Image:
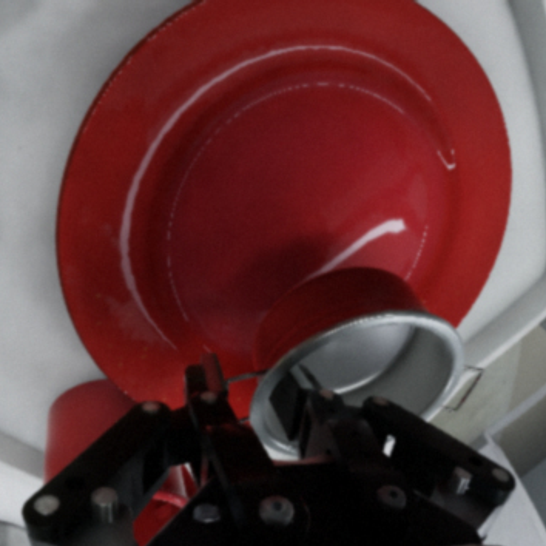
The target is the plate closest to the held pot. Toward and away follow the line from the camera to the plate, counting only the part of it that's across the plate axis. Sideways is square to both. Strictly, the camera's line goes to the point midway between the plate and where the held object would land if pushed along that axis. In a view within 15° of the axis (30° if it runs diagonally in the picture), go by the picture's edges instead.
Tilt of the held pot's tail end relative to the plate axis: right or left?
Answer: Left
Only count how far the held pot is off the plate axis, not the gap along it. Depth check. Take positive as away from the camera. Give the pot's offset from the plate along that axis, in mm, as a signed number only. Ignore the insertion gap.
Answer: +20
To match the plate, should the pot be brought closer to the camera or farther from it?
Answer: Closer
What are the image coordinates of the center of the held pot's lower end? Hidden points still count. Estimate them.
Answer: (338, 337)
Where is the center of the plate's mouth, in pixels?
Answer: (344, 250)
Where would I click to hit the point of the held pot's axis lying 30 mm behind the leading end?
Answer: (357, 386)
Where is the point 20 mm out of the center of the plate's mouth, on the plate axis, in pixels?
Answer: (366, 272)
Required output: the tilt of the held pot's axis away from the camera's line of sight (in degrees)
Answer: 49.9°
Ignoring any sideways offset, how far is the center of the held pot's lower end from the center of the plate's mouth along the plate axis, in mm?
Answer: 22 mm
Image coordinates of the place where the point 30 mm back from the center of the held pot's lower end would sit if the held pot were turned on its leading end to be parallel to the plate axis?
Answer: (368, 381)
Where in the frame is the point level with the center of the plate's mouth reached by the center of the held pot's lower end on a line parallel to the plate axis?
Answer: (319, 310)
